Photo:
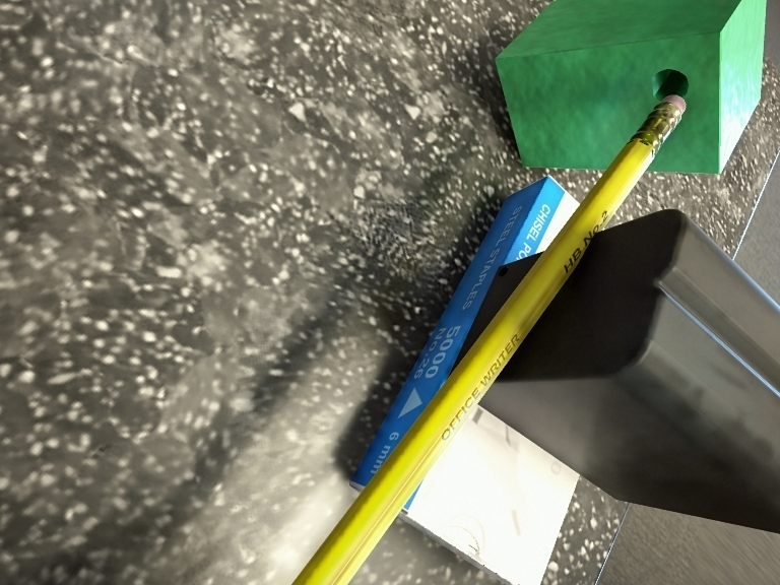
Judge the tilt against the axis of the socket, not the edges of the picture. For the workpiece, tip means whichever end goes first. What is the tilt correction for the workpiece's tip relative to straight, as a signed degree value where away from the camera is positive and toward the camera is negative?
+5.9°

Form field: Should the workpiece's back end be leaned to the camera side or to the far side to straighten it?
The back end should be leaned 5.9° to the camera side.

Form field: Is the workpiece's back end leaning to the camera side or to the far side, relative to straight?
The back end leans 5.9° to the far side.

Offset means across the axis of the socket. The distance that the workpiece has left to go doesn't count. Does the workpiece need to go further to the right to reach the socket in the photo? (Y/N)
N

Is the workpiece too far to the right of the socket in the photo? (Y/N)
Y

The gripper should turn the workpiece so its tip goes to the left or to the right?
So the tip goes to the left.

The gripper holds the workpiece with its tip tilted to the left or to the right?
The tip is tilted to the right.

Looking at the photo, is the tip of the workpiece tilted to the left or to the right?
To the right.
